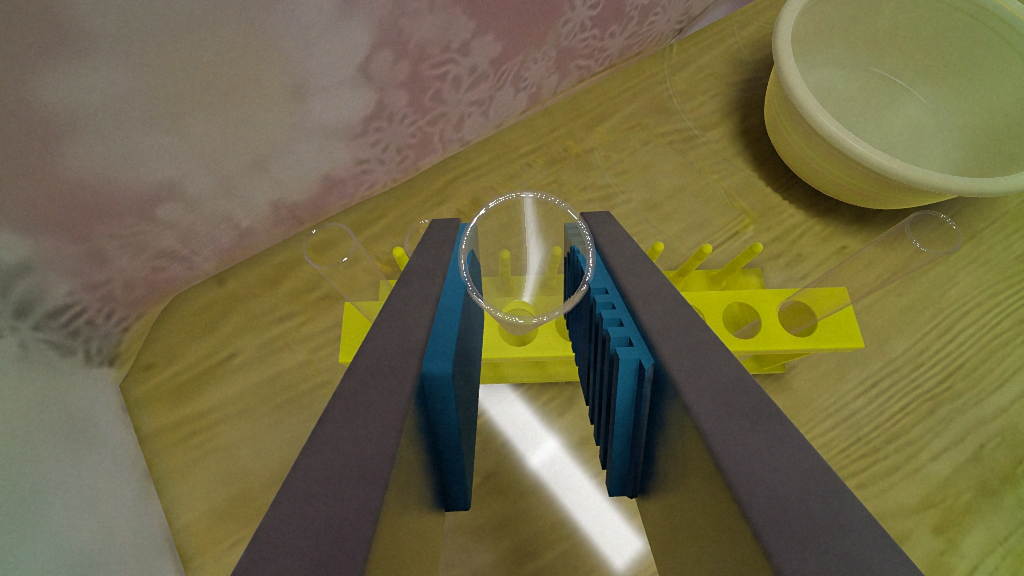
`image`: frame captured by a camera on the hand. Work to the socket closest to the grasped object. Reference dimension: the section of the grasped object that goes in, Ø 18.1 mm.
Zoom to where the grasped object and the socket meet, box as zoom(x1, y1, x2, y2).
zoom(450, 250, 580, 380)
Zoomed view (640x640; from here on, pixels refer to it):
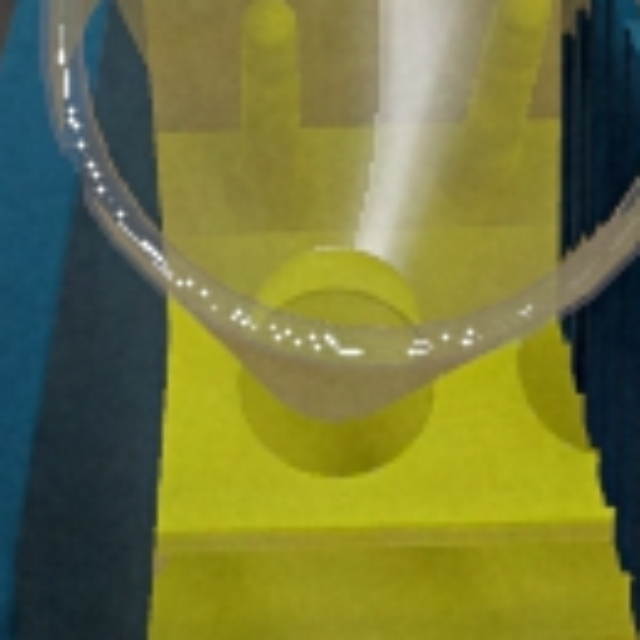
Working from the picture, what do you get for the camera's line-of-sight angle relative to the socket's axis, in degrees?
15
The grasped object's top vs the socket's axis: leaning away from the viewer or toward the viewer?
Toward
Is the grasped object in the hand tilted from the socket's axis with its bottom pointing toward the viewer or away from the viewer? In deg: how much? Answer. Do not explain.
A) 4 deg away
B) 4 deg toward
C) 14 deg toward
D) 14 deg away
D
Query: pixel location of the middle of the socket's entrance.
(336, 381)
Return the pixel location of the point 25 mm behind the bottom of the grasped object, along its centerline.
(336, 324)
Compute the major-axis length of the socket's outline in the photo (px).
192
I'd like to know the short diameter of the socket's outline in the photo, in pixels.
185
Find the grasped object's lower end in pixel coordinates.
(335, 337)
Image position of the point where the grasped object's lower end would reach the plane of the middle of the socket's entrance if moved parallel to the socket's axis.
(333, 362)
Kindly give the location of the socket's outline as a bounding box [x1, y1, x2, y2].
[241, 289, 432, 475]
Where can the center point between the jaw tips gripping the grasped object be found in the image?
(356, 97)
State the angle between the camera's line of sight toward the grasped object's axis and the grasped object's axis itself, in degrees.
3
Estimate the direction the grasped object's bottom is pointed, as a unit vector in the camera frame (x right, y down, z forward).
[0.01, 0.12, 0.99]
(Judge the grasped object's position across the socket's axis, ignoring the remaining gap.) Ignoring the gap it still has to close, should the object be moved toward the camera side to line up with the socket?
Yes
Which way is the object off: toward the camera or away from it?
Away from the camera, 2.2 mm.
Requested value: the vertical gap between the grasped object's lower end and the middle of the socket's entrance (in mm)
10.0
